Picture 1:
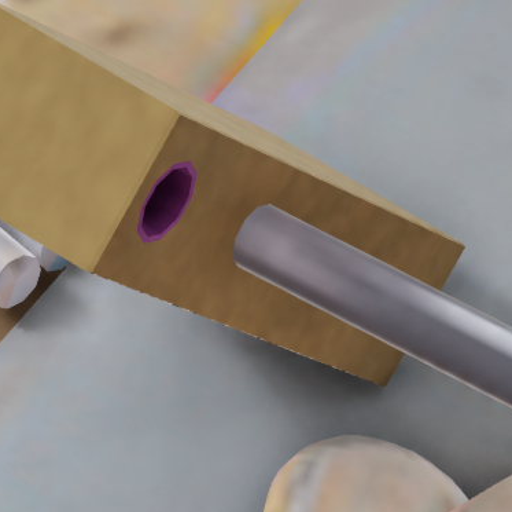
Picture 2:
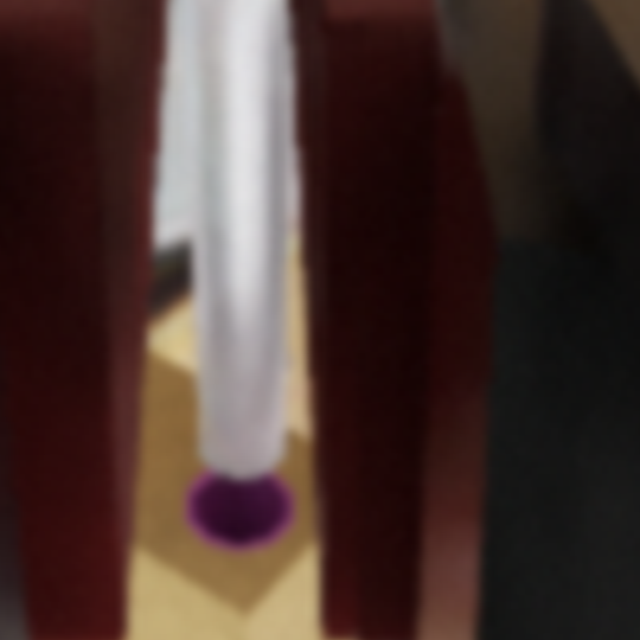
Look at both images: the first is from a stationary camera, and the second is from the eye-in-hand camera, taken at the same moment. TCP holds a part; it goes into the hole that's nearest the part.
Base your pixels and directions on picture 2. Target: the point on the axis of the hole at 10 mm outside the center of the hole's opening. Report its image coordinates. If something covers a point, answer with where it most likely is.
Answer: [238, 431]
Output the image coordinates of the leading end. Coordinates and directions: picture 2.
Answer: [242, 445]
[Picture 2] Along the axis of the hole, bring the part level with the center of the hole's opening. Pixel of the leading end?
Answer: [243, 528]
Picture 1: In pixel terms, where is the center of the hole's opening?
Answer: [166, 202]
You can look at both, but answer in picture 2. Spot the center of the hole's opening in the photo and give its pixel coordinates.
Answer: [240, 506]
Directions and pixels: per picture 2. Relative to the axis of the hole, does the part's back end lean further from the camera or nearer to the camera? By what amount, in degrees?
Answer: 4° nearer
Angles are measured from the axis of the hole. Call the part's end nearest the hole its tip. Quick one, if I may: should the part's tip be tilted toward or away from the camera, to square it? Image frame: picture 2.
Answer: Toward
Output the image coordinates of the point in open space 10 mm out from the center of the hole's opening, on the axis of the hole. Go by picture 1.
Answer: [243, 247]
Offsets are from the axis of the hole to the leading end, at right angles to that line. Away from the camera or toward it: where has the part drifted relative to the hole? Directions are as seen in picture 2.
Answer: Toward it
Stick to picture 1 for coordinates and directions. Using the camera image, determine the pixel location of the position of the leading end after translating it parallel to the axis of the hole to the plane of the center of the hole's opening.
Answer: [168, 185]
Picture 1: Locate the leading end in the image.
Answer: [252, 235]
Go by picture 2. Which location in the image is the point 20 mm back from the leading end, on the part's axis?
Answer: [240, 286]
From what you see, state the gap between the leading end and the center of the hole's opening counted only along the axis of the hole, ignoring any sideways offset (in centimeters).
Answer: 1.10
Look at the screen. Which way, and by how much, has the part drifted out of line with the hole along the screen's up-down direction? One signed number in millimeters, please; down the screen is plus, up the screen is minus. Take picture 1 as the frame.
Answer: -1.6 mm
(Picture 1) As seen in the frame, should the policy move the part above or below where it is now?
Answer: Below
